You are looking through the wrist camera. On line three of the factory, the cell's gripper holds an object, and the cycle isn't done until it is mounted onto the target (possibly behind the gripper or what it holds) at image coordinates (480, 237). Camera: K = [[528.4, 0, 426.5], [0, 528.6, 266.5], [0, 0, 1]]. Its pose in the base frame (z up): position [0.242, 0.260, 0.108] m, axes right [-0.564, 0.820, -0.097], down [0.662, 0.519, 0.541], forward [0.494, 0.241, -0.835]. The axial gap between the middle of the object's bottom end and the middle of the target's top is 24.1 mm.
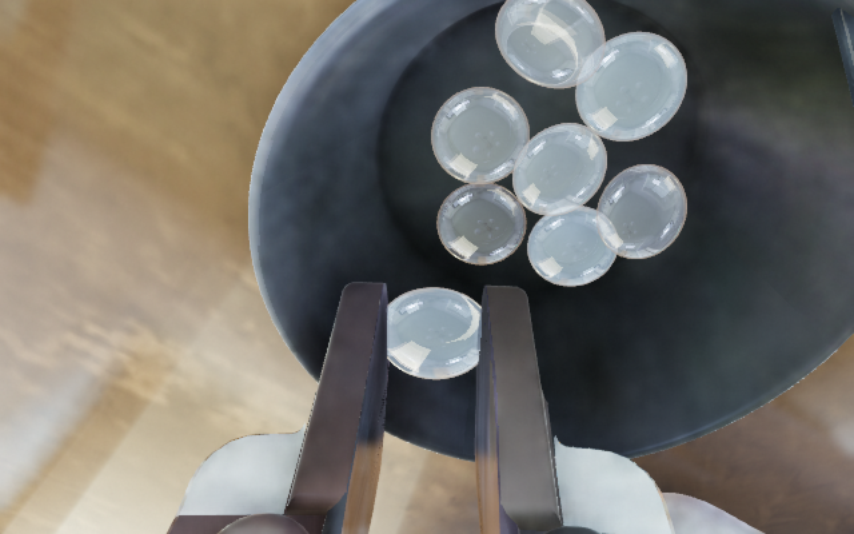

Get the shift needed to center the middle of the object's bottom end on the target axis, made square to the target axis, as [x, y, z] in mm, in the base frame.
[-6.7, 4.5, 0.0]
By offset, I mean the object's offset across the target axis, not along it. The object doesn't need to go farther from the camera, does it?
No, it doesn't.
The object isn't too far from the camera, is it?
Yes, it is.
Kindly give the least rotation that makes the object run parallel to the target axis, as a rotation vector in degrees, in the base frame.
[7, -5, 0]
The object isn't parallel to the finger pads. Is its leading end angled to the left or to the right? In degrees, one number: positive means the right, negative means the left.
0
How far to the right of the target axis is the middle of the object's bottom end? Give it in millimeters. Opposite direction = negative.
-7.3
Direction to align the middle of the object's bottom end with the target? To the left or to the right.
right
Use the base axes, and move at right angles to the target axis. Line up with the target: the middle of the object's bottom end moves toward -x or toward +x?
-x
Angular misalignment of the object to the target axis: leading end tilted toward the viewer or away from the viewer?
toward
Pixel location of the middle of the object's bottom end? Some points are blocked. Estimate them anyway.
x=435, y=319
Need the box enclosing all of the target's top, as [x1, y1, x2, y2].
[453, 213, 509, 260]
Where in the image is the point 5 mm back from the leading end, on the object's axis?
x=434, y=341
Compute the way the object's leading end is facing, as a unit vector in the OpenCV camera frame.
[0.05, -0.66, 0.75]
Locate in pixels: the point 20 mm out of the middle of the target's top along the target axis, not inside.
x=479, y=294
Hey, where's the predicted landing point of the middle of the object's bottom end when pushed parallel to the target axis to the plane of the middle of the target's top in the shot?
x=444, y=248
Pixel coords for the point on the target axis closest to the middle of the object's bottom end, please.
x=479, y=308
